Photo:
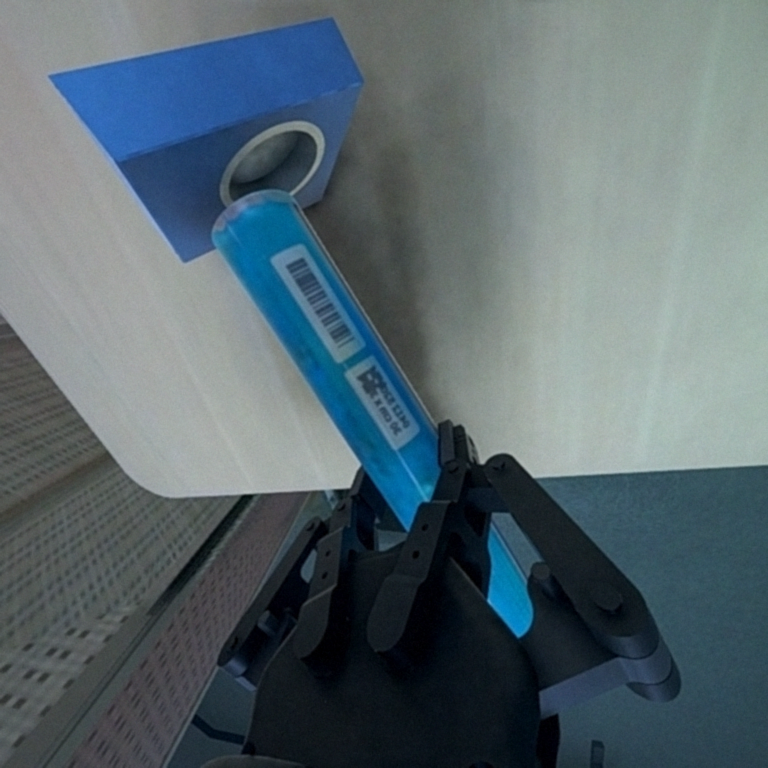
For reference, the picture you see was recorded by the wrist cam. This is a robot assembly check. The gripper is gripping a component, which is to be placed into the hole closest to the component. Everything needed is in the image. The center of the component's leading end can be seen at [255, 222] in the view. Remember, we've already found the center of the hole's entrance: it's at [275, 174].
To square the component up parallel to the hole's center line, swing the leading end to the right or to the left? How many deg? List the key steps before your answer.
Leading end at [255, 222]
50 mm back along its center line: [316, 316]
If it were straight, that would be at [319, 316]
The difference has a component of 2.4 px to the left
At about 1.97 px/mm, that's 2.4 / 1.97 = 1.2 mm
Its back end leans asin(1.2 / 50) = 1° that way, so its leading end points to the right
Answer: left, 1 deg
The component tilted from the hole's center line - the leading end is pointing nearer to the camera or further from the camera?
further
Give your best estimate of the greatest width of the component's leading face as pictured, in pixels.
92 px
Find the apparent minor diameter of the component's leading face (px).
52 px
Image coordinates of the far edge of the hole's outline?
[285, 195]
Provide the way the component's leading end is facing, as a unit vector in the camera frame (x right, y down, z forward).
[-0.52, -0.83, -0.19]
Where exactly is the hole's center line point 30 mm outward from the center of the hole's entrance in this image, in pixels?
[315, 237]
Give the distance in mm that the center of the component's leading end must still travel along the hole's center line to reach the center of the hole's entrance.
10.8 mm
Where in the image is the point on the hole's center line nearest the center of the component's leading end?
[290, 197]
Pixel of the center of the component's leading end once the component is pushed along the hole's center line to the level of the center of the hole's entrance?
[239, 199]
